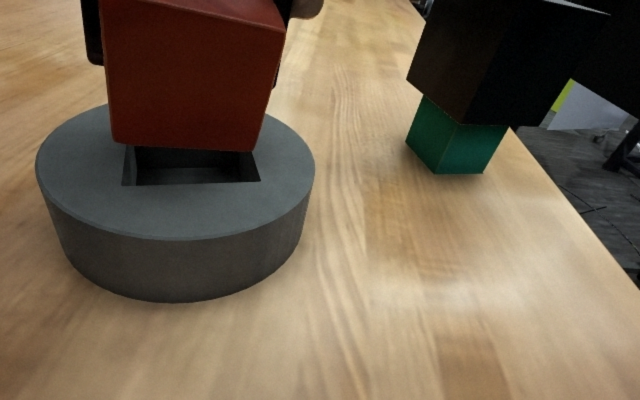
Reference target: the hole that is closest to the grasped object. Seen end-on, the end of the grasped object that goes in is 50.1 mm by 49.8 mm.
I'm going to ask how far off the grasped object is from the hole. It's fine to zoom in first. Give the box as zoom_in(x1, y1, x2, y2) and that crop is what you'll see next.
zoom_in(20, 0, 320, 300)
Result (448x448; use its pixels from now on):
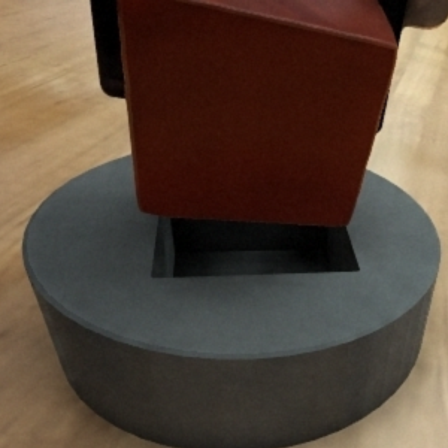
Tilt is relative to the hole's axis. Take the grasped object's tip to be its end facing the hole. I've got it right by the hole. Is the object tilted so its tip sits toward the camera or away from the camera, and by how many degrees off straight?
Tip away from the camera, 10.7°
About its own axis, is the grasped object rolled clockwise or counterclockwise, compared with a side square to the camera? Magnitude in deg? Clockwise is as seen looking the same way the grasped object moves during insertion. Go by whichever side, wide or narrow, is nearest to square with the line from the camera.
Counterclockwise, 6.3°
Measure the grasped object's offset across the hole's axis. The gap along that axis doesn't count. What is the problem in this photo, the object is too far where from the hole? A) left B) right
A
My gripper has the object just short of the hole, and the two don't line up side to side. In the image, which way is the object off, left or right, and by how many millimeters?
Left, 2 mm
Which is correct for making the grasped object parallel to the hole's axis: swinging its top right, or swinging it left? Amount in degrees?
Left, 5.9°
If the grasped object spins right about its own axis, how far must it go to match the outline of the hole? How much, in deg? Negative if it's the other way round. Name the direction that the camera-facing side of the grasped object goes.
-1.3
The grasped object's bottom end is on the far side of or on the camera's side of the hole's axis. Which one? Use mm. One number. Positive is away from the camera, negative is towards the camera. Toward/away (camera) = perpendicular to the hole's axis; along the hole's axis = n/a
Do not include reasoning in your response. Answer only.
4
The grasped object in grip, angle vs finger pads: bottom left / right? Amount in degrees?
Left, 0.2°
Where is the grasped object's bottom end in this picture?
(245, 161)
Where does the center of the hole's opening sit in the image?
(256, 221)
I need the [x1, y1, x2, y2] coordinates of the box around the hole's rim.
[149, 176, 360, 278]
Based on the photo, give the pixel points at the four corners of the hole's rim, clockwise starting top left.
(163, 176), (331, 181), (360, 271), (149, 278)
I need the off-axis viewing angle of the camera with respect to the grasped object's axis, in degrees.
53.3°
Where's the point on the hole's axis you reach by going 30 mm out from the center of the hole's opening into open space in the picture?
(253, 120)
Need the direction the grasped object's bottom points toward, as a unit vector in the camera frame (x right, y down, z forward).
[-0.34, 0.64, 0.69]
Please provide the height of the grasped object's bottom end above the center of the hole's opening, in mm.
16 mm
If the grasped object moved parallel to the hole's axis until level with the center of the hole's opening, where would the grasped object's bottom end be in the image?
(248, 213)
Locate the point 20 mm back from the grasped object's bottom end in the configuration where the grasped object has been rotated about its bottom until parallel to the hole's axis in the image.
(242, 88)
